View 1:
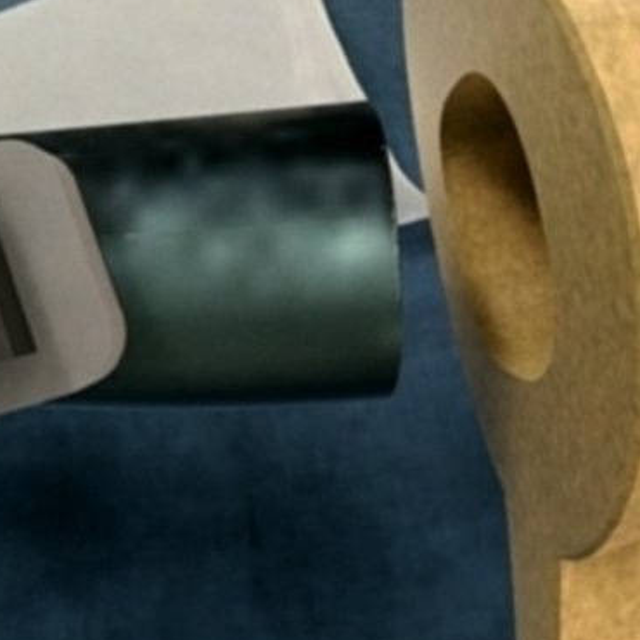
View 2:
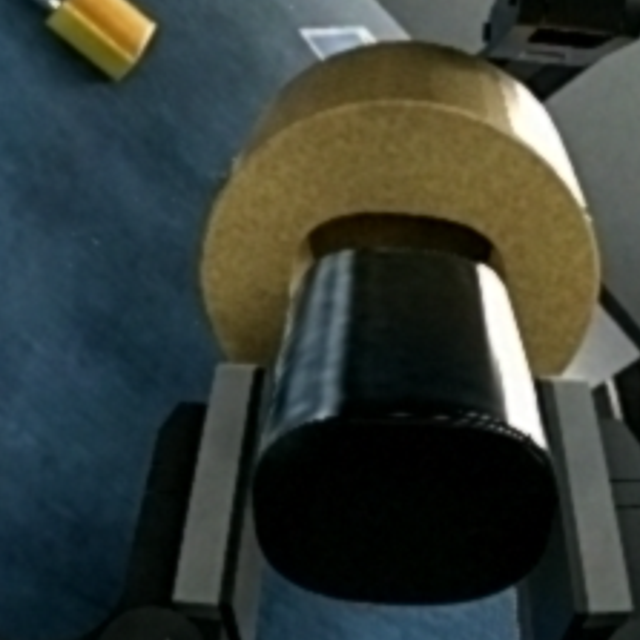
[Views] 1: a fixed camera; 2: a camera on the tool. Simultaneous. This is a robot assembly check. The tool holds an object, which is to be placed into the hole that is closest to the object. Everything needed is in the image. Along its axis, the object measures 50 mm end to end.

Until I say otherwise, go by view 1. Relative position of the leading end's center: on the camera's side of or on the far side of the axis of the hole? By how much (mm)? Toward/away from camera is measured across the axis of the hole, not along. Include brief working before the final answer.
View 1: leading end at (374, 250), hole at (487, 229)
View 2: leading end at (398, 333), hole at (398, 294)
Let g be the gap along the axis, d the offset away from view 1's camera, and s the offset downward in view 1
s ≈ -0.5 mm
In view 1 it looks 12.8 mm out along the axis: 0.97 g + 0.25 d = 12.8
In view 2 it looks 0.4 mm across the axis (right is positive): -1.0 d - 0.02 s = 0.4
Solving: g = 13.3 mm, d = -0.4 mm
Answer: 0.4 mm to the camera's side

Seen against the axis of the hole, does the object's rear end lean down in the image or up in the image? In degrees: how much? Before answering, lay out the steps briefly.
Leading end at (374, 250)
20 mm back along its center line: (196, 263)
If it were straight, that would be at (199, 284)
The difference has a component of 20.8 px up in the image
At about 8.78 px/mm, that's 20.8 / 8.78 = 2.4 mm
Its rear end leans asin(2.4 / 20) = 7° that way, so its leading end points down in the image
Answer: 7 degrees up

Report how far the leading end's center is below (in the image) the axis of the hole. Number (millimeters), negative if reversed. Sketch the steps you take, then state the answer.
Leading end at (374, 250), hole at (487, 229)
Gap along the axis ≈ 13.3 mm
Pushed straight in, it lands at (487, 224)
Its miss has a component of 4.7 px up in the image
Scale that way ≈ 8.87 px/mm
Offset = 4.7 / 8.87 = 0.5 mm
Answer: -0.5

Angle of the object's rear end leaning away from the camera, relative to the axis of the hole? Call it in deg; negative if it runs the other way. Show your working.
Leading end at (374, 250)
20 mm back along its center line: (196, 263)
If it were straight, that would be at (199, 284)
The difference has a component of 1.0 px towards the camera
At about 1.5 px/mm, that's 1.0 / 1.5 = 0.7 mm
Its rear end leans asin(0.7 / 20) = 2° that way, so its leading end points away from the camera
Answer: -2
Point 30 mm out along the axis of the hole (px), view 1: (229, 284)
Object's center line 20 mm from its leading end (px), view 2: (400, 394)
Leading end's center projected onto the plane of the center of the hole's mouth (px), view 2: (400, 292)

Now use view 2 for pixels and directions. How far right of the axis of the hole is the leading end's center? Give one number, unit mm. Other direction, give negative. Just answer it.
+0.4
